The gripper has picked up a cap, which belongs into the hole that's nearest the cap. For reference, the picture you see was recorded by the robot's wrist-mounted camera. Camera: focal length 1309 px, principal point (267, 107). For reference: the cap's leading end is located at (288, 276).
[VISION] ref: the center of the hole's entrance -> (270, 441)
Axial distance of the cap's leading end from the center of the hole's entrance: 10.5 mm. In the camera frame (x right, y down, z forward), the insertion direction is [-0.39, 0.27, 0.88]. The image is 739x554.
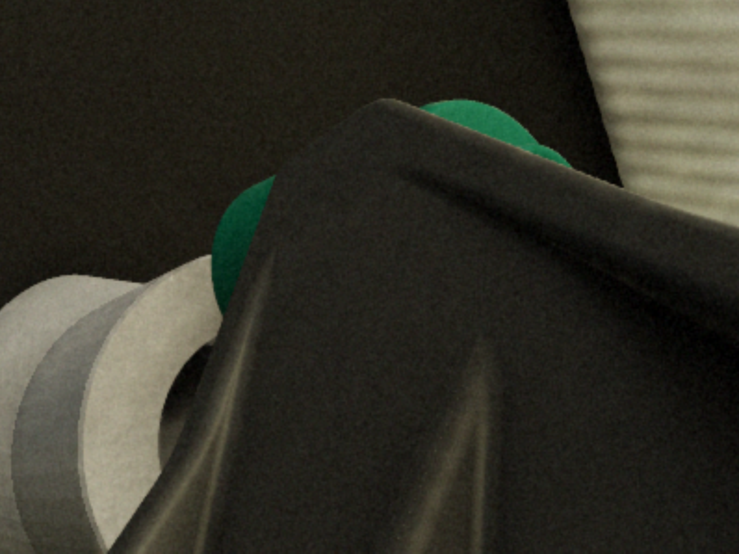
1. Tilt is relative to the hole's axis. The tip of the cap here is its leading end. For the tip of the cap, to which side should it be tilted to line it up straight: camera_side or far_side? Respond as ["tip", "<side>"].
["tip", "far_side"]
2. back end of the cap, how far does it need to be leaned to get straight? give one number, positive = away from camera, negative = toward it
-13°
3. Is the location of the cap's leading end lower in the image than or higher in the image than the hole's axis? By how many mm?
Higher, 13.7 mm
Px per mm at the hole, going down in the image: 11.2
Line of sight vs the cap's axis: 39°
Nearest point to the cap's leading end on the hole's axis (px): (319, 435)
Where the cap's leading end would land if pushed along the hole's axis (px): (243, 294)
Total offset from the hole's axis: 13.7 mm
